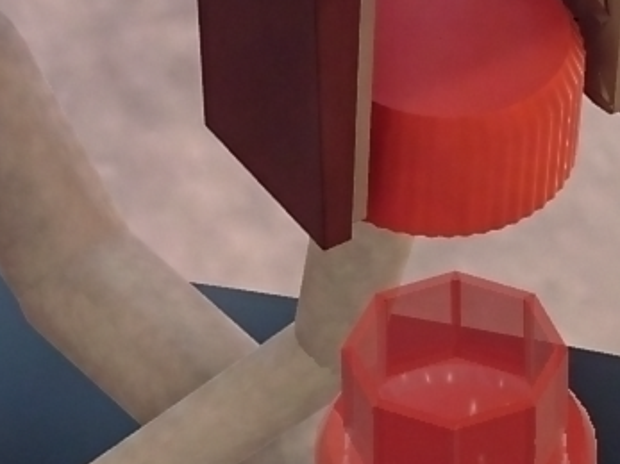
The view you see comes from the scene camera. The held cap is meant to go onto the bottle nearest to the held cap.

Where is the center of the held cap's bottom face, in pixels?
(436, 138)

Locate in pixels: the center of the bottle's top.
(454, 349)

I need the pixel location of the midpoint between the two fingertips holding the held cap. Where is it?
(432, 110)

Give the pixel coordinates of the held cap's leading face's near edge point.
(437, 238)

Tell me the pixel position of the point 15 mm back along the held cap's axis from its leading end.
(442, 35)

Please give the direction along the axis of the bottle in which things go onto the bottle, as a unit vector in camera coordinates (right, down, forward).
[-0.03, 0.70, 0.72]

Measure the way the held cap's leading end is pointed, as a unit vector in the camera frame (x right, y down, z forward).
[-0.08, 0.68, 0.73]

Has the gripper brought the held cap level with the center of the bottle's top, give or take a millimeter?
No

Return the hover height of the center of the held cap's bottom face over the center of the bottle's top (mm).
29 mm

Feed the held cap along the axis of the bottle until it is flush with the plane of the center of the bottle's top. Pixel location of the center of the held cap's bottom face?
(439, 332)

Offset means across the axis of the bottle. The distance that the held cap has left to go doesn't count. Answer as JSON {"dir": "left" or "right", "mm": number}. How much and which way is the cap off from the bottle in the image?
{"dir": "left", "mm": 2}

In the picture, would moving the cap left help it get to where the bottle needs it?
No

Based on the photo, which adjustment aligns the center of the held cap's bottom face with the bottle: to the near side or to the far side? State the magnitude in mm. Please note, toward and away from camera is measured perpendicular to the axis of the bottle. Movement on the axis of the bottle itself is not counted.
Near side, 3 mm

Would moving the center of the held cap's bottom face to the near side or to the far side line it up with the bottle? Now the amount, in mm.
Near side, 3 mm

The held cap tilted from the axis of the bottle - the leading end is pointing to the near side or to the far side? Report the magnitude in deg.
Far side, 1°
